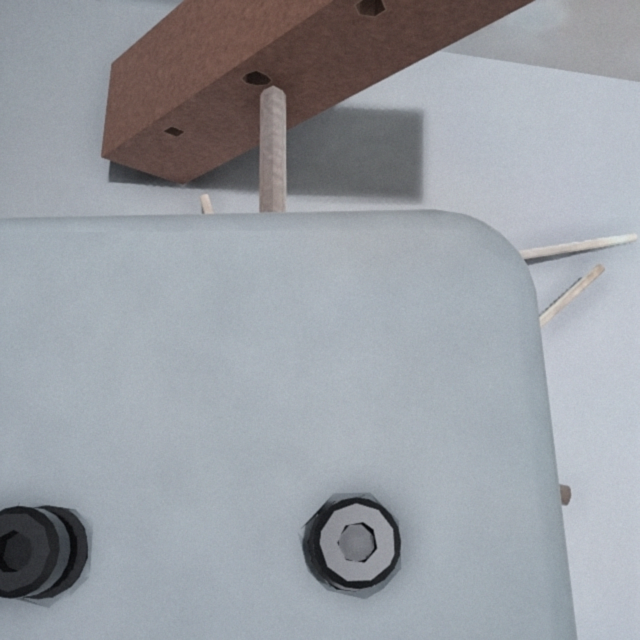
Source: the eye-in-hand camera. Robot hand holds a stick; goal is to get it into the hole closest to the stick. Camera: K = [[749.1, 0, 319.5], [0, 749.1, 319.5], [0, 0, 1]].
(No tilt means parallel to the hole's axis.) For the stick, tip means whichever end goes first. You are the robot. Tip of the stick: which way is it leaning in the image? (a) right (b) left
b

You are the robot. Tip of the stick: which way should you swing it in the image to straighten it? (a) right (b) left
a

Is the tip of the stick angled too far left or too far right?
Too far left

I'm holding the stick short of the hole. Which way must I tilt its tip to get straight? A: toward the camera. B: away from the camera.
A

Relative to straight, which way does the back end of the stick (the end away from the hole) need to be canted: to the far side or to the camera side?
Far side

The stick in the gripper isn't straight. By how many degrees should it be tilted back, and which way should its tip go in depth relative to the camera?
9°, tip toward the camera

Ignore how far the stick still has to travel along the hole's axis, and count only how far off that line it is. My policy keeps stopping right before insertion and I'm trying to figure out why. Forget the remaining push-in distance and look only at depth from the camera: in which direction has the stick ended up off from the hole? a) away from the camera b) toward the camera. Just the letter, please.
a

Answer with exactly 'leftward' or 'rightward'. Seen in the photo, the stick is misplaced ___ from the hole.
rightward

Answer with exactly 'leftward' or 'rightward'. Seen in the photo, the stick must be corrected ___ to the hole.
leftward

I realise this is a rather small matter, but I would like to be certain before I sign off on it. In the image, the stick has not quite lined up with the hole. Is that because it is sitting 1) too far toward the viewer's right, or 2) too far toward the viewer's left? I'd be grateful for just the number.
1
